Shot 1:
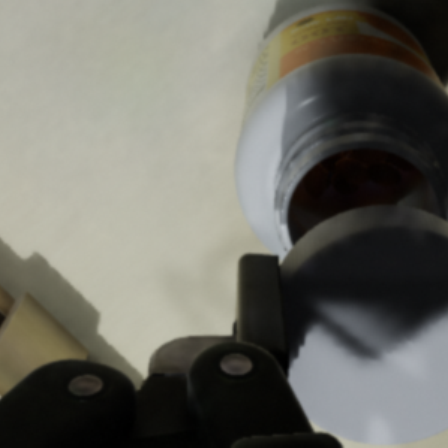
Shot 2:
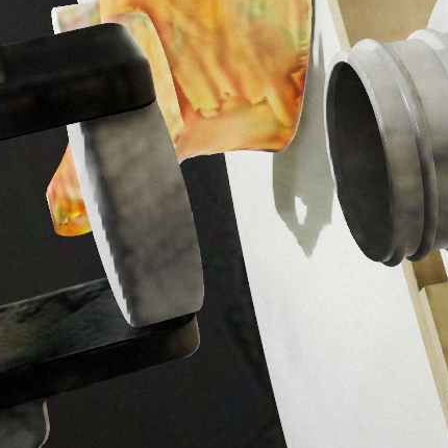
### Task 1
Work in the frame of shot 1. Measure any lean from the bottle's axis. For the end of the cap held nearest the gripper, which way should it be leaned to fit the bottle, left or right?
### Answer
left

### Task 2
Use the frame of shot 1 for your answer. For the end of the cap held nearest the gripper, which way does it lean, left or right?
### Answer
right

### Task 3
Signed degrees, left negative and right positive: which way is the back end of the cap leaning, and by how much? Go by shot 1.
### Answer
+3°

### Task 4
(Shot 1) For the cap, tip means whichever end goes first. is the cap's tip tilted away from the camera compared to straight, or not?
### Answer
yes

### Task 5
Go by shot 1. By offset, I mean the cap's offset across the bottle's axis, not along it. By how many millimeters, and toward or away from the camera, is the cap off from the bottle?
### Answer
4.2 mm away from the camera.

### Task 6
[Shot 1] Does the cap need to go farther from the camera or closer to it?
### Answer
Closer to the camera, by 4.2 mm.

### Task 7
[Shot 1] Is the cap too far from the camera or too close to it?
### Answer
Too far from the camera, by 4.2 mm.
